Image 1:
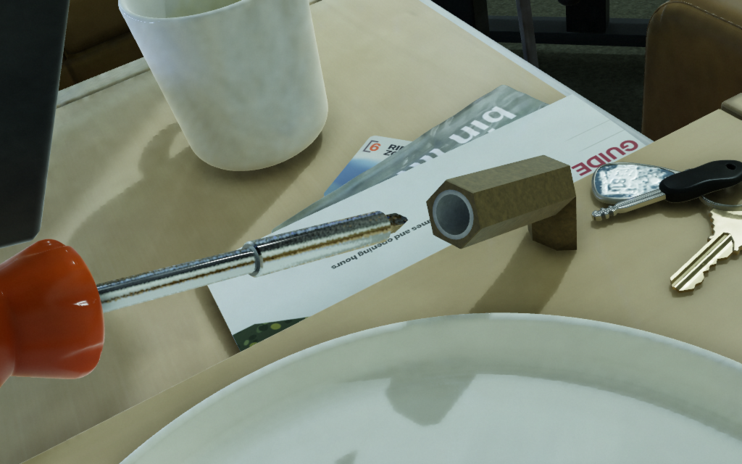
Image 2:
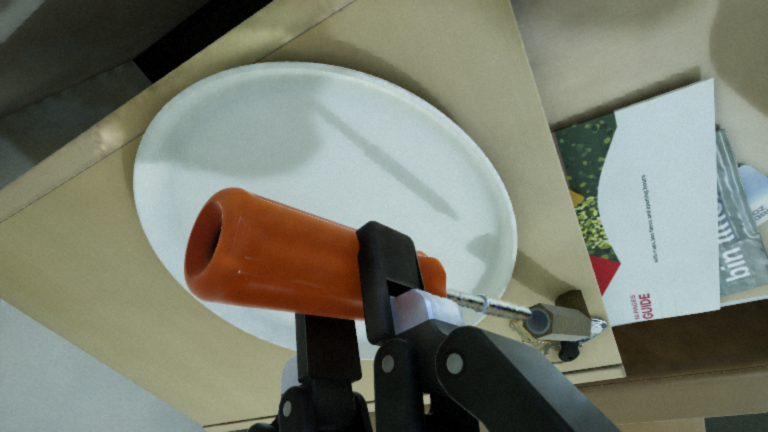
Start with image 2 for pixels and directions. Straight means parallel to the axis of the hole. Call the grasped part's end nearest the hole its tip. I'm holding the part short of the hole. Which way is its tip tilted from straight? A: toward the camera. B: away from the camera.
B
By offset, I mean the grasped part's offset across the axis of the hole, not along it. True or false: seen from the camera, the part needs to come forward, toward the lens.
False
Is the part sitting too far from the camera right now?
No
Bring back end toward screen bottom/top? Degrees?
Toward screen bottom, 2°
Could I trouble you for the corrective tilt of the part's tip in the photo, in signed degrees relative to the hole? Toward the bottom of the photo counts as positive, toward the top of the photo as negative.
-2°
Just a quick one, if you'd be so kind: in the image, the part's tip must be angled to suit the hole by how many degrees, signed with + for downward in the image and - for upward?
-2°
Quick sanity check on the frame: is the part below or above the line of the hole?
Above
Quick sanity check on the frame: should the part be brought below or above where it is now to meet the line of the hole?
Below
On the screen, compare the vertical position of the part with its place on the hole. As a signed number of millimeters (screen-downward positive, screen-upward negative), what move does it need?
+2.6 mm
